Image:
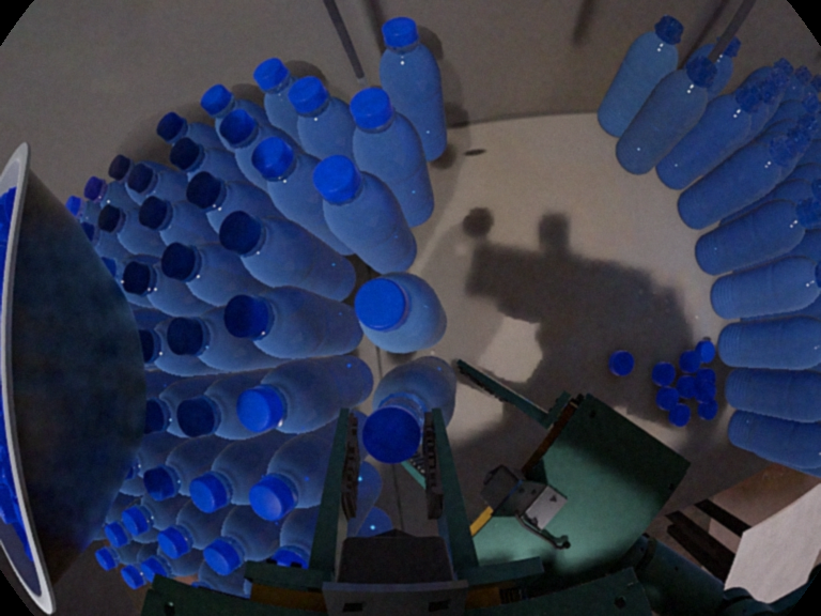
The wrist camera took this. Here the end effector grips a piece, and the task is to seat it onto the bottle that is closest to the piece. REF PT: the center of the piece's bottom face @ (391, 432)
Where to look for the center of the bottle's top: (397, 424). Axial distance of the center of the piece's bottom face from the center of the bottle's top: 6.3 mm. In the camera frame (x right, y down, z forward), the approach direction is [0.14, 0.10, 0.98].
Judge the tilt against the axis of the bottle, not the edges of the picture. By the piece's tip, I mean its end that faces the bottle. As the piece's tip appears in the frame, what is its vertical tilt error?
Tip tilted down

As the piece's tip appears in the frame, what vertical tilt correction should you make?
Tip tilted up

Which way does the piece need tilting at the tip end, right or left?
Right

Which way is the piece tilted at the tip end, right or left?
Left

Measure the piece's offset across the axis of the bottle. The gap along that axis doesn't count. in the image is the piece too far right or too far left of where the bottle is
too far left

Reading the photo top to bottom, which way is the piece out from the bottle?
Toward the bottom

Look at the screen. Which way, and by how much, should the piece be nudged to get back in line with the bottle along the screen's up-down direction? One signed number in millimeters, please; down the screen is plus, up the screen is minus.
-3 mm

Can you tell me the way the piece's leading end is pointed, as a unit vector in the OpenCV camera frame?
[-0.06, 0.25, 0.97]

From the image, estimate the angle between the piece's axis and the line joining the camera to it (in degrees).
7 degrees

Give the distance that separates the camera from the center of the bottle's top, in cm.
18.0 cm

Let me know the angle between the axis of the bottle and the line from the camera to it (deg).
18 degrees

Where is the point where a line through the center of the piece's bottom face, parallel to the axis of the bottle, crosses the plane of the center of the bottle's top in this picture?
(393, 429)

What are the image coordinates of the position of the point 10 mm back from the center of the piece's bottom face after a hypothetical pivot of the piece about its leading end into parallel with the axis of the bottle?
(387, 438)

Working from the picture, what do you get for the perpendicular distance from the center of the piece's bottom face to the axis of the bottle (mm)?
3 mm
